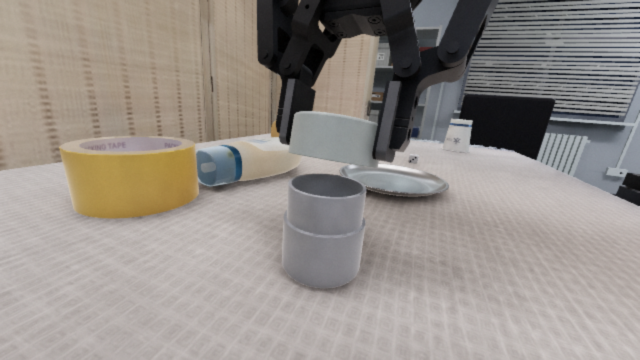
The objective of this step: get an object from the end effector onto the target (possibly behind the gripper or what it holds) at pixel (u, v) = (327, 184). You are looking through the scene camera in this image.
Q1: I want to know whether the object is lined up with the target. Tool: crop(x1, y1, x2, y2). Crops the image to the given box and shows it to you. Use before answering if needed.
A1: crop(230, 90, 400, 260)
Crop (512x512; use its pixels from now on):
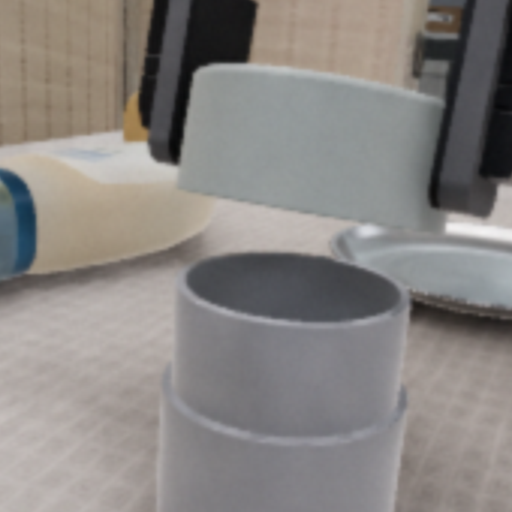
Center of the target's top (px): (293, 283)
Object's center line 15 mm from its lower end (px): (322, 133)
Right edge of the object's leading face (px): (442, 234)
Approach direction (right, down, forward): [-0.07, 0.95, 0.29]
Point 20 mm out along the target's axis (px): (301, 180)
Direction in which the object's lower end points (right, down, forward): [-0.17, 0.98, 0.10]
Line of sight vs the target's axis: 72.3°
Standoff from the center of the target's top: 13.4 mm
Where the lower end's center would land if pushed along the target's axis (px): (303, 277)

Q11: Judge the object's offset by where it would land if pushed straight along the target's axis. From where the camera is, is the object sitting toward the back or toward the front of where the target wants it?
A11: back

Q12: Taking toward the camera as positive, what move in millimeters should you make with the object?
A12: 4.2 mm

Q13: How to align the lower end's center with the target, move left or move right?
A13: Left

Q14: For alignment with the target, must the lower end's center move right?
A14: No

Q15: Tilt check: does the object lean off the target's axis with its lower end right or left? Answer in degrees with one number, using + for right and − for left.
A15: -5.0

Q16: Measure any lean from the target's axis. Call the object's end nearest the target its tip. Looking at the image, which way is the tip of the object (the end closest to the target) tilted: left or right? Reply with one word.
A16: left

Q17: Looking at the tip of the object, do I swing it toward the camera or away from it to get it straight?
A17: Away
